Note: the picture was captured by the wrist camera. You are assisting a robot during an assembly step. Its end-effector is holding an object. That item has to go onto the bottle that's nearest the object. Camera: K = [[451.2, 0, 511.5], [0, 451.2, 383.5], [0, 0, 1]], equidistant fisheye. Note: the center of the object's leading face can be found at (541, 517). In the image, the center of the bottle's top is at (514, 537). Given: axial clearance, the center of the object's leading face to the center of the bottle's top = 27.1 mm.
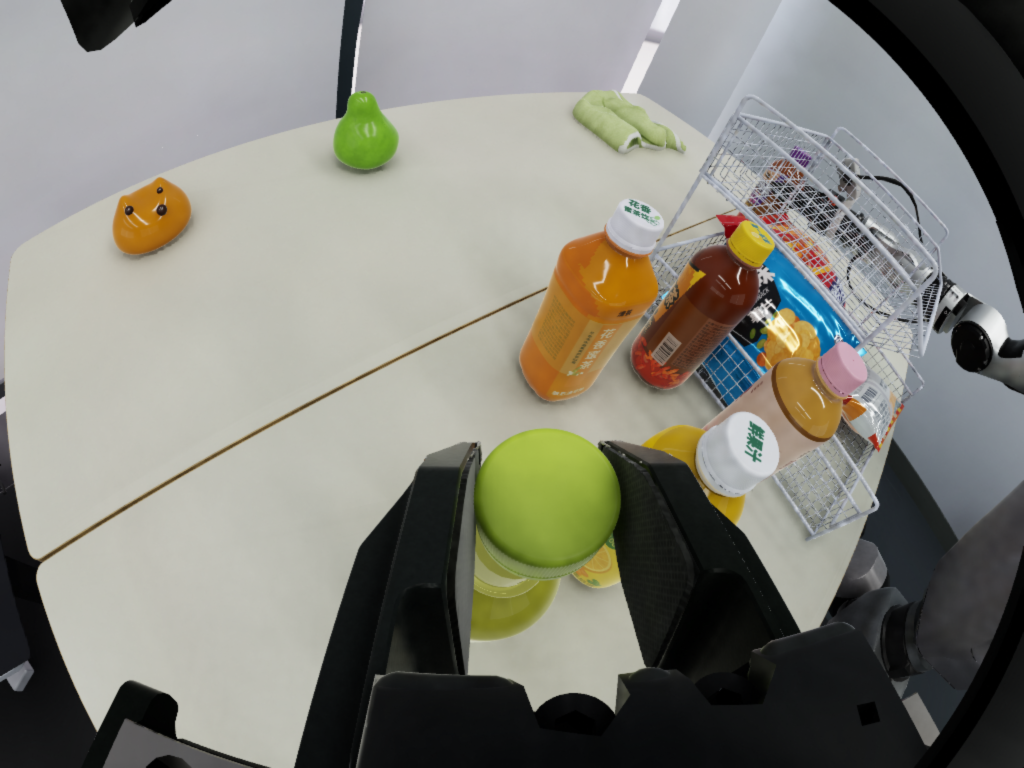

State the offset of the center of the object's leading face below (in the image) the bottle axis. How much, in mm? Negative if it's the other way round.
+1.6
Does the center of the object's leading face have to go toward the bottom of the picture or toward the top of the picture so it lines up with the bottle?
Up
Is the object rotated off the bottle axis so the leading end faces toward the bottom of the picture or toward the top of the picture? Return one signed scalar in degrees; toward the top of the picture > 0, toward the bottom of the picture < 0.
+1
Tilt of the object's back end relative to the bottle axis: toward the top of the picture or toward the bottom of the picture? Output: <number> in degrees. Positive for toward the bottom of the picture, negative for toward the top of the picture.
+1
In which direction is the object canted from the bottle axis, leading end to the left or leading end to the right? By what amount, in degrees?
13 degrees right
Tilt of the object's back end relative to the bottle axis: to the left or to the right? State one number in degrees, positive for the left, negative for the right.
+13
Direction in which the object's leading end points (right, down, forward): [-0.02, 0.53, 0.85]
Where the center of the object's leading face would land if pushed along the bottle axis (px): (513, 542)
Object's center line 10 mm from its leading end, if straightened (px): (555, 504)
